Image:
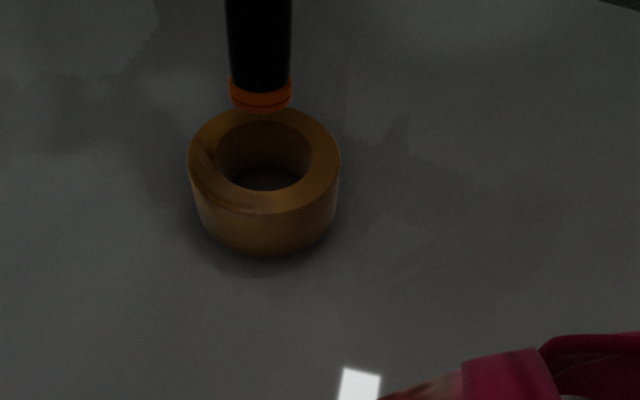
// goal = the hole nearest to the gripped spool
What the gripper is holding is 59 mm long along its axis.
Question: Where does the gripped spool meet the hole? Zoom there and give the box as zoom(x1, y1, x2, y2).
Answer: zoom(150, 0, 460, 310)
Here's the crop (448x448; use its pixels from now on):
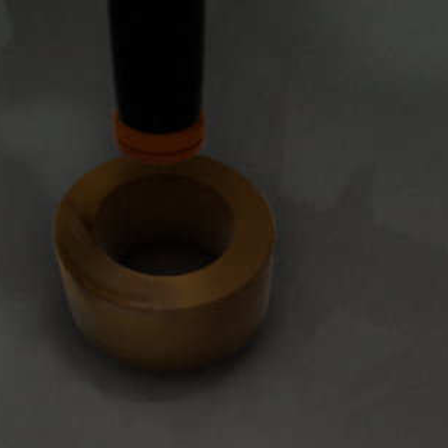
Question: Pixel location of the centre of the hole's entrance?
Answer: (165, 222)
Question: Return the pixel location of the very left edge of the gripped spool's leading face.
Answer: (114, 140)
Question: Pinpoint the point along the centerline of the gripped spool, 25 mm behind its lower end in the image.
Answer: (157, 16)
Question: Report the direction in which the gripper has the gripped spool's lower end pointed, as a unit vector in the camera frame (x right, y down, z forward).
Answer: [-0.06, 0.71, 0.70]
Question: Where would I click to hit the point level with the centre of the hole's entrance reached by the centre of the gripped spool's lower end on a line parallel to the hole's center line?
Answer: (162, 178)
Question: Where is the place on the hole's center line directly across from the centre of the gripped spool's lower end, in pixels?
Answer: (162, 183)
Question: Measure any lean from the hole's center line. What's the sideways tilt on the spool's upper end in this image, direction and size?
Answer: Right, 2.2°
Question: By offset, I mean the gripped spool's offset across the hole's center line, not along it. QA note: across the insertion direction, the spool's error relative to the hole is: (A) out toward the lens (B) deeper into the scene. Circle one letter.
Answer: B
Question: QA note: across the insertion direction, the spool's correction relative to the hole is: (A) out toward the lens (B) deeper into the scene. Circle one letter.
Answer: A
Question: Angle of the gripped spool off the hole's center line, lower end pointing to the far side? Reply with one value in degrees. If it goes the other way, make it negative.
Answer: -6.1
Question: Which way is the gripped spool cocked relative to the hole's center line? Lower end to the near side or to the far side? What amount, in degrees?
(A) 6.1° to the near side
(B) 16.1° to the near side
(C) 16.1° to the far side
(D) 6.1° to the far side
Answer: A
